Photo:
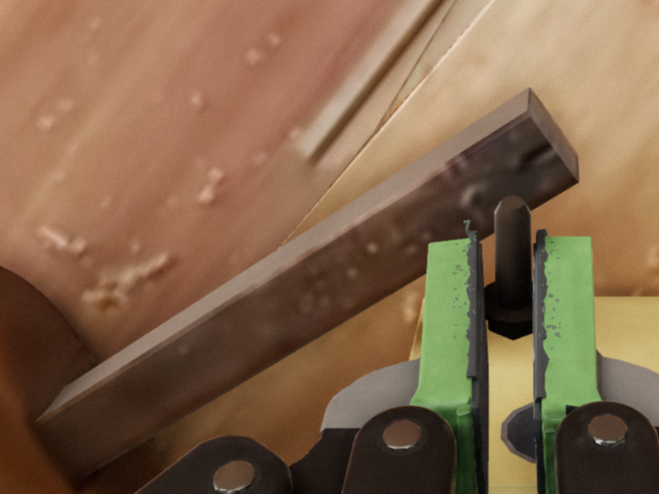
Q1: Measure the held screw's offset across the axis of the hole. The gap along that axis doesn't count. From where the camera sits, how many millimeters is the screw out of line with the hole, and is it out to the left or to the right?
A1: 6.5 mm, to the left

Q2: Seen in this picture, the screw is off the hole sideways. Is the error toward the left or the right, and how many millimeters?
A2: Toward the left, 6.5 mm

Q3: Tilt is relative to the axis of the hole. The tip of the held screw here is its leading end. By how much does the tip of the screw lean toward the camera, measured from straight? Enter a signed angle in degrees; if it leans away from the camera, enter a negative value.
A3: -11°

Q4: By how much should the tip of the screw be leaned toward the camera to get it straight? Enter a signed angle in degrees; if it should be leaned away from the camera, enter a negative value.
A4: 11°

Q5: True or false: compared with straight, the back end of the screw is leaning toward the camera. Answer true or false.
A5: true

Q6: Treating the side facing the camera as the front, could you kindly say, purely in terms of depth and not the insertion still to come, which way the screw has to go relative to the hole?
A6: Toward the back

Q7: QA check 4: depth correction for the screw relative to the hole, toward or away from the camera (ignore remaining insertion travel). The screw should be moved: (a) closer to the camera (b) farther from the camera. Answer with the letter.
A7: b
